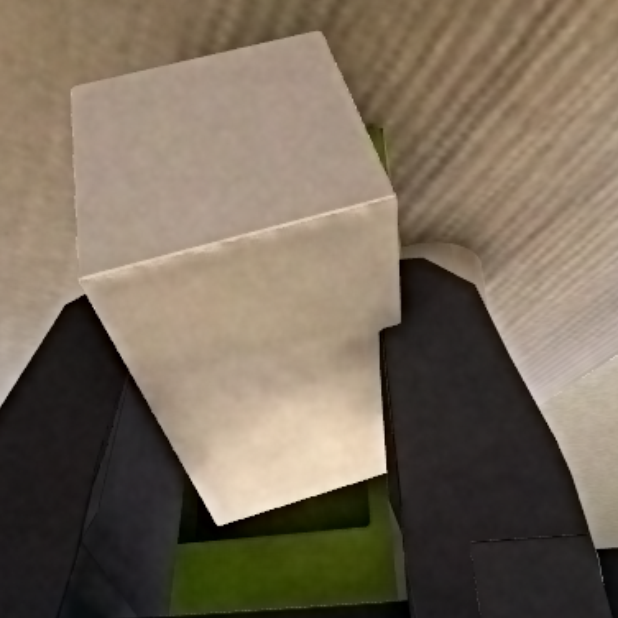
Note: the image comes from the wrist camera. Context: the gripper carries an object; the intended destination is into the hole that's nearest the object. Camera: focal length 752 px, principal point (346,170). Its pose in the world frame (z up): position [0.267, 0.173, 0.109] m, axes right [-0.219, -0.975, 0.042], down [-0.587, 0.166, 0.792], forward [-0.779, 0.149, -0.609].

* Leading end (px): (293,413)
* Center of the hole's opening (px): (267,433)
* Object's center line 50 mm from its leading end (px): (239,215)
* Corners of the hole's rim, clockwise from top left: (182,355), (357,335), (370,526), (165,545)
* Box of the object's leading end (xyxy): [191, 317, 407, 530]
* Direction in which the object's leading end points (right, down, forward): [0.07, 0.69, 0.72]
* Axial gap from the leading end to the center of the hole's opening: 4.4 mm
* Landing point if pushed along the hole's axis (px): (298,422)
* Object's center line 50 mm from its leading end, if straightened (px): (198,259)
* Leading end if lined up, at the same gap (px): (261,425)
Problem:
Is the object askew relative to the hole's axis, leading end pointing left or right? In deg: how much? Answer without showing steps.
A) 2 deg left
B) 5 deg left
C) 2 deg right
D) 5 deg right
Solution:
B
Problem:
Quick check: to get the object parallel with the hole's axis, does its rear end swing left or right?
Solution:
Left
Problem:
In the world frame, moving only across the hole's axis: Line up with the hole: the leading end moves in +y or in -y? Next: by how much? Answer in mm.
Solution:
+y, 5.2 mm
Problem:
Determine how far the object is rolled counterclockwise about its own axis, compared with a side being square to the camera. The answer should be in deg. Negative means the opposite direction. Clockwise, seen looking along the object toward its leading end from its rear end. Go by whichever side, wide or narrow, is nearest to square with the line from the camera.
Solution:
-1
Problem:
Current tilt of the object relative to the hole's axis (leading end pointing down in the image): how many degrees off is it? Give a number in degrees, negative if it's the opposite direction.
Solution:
+7
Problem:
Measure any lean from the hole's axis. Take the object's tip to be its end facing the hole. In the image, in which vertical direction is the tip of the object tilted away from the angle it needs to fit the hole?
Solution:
Down
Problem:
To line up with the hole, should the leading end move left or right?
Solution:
Left
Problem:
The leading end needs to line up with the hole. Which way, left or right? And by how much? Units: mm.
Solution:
Left, 5.2 mm
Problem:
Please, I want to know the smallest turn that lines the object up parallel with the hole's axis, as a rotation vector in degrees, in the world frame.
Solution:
[0, -6, 5]
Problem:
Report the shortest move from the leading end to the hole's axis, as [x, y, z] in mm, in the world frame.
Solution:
[0.3, 5.2, 1.4]
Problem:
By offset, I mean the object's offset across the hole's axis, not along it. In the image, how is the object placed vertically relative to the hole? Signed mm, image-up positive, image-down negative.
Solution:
+1.6 mm
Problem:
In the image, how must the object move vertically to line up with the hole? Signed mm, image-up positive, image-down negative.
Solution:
-1.6 mm
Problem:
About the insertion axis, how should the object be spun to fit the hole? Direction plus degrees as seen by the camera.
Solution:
CW 14°
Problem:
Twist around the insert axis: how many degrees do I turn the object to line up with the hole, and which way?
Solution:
14°, clockwise
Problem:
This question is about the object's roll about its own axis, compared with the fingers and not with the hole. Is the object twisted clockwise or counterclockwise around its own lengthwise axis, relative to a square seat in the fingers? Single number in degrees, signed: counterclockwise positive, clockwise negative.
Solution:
+14
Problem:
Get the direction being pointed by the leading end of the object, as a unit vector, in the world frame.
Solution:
[-0.98, 0.15, 0.11]
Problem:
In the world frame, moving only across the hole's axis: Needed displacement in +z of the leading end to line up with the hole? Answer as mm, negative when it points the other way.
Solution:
+1.4
